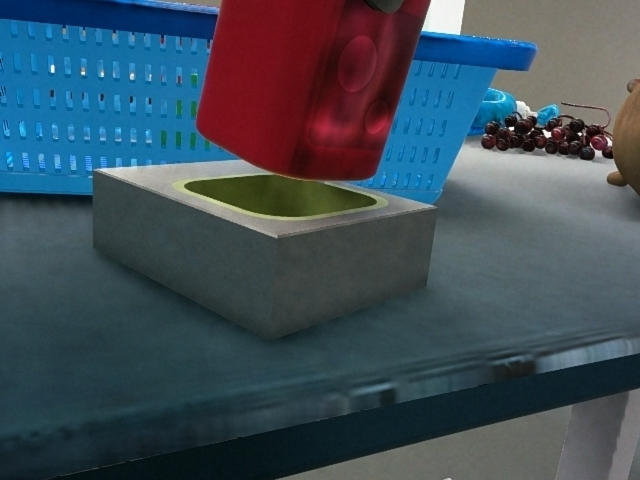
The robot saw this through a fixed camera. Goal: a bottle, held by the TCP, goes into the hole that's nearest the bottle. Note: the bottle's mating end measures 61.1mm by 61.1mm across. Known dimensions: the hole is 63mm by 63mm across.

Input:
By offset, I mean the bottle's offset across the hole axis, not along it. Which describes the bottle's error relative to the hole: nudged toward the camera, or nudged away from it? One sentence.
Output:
It's nudged away from the camera.
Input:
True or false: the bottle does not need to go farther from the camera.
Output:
True
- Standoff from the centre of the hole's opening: 13.3 mm
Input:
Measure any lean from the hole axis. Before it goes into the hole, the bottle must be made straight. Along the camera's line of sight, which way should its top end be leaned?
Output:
Away from the camera
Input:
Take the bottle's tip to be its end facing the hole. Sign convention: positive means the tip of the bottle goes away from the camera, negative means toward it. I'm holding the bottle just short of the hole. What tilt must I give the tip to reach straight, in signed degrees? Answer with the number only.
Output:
-4
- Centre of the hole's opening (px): (281, 192)
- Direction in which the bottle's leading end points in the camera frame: [-0.27, 0.91, 0.32]
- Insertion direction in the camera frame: [-0.09, 0.96, 0.28]
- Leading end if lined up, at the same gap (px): (284, 159)
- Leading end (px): (284, 157)
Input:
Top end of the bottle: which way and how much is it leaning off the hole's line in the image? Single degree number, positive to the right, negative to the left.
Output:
10°
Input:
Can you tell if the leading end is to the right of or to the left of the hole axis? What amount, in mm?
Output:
Right, 0.3 mm
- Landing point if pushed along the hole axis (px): (282, 190)
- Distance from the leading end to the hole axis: 5.0 mm
